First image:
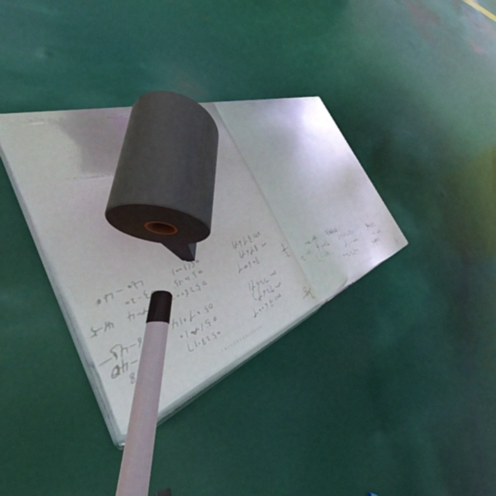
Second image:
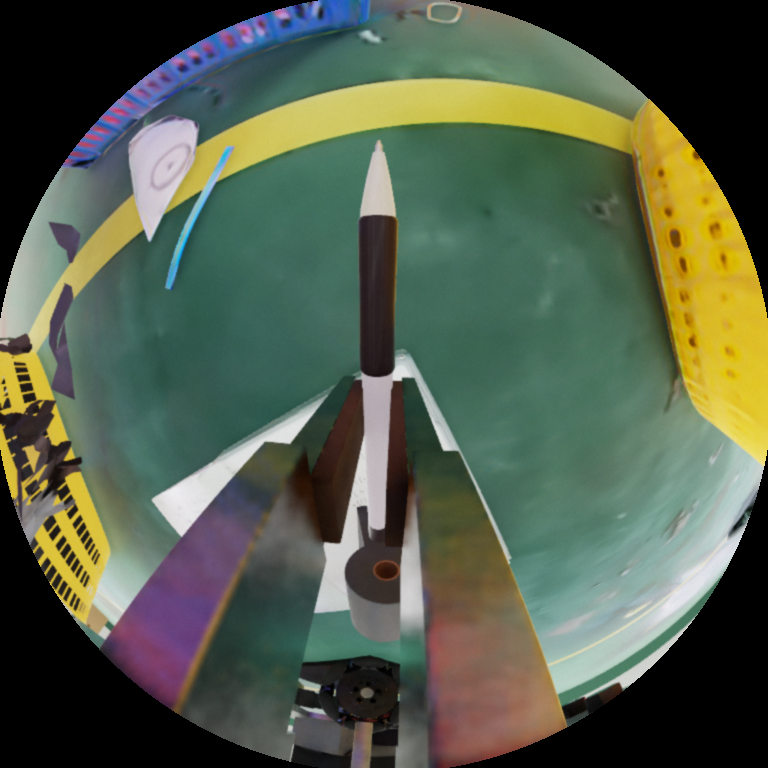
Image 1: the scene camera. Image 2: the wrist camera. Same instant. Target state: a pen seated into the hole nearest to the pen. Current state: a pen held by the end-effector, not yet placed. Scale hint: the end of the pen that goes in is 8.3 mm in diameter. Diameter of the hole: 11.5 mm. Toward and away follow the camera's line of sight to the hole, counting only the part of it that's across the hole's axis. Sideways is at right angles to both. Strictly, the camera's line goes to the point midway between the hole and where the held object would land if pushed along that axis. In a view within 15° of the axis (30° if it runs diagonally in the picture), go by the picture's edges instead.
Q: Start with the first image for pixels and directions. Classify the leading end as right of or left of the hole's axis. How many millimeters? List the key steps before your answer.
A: Leading end at (162, 293), hole at (161, 228)
Gap along the axis ≈ 27.9 mm
Pushed straight in, it lands at (171, 229)
Its miss has a component of 10.4 px right
Scale that way ≈ 2.42 px/mm
Offset = 10.4 / 2.42 = 4.3 mm
Final answer: Right, 4.3 mm

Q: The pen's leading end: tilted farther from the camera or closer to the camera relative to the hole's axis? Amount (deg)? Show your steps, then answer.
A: If it were straight, the pen would be seen about 84° from end-on
It's seen about 71° from end-on
Its tail end leans 84 - 71 = 13° closer to the camera, so its leading end points farther from the camera
Final answer: Farther, 13°
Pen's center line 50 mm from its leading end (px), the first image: (137, 460)
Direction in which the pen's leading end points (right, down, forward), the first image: [-0.05, -0.86, 0.51]
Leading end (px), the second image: (378, 535)
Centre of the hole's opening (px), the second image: (386, 570)
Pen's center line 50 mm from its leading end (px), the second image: (377, 456)
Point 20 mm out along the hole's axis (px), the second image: (387, 546)
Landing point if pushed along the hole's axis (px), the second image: (377, 570)

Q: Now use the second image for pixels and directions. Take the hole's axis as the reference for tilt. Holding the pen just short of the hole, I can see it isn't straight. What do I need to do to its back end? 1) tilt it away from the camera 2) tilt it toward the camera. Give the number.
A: 1

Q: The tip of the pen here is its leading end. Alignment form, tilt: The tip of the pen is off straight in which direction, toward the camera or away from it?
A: The tip is off straight by 13° away from the camera.
